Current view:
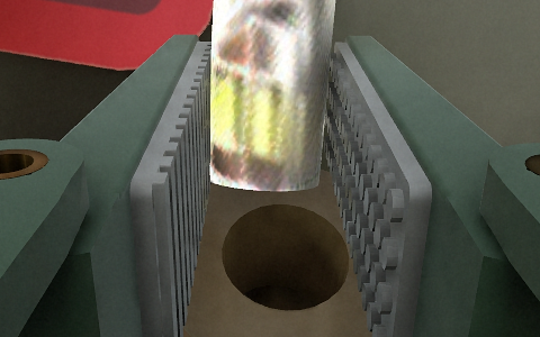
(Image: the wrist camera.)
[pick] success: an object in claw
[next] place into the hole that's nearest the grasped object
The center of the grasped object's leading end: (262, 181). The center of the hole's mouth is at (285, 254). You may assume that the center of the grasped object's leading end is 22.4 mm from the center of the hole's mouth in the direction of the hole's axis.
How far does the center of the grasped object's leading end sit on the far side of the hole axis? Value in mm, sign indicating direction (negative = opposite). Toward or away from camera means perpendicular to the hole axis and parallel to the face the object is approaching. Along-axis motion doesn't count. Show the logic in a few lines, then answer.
Leading end at (262, 181), hole at (285, 254)
Gap along the axis ≈ 22.4 mm
Pushed straight in, it lands at (257, 254)
Its miss has a component of 2.6 px nearer to the camera
Scale that way ≈ 3.91 px/mm
Offset = 2.6 / 3.91 = 0.7 mm
Answer: -0.7
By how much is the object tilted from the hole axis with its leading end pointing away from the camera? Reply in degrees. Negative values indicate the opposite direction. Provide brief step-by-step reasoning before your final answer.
If it were straight, the object would be seen about 42° from end-on
It's seen about 81° from end-on
Its tail end leans 81 - 42 = 39° further from the camera, so its leading end points nearer to the camera
Answer: -39
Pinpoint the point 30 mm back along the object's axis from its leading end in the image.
(272, 5)
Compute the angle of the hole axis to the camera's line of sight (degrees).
36 degrees
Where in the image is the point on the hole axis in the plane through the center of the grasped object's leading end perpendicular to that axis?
(293, 181)
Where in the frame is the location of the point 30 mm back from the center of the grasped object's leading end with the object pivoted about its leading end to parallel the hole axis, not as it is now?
(270, 39)
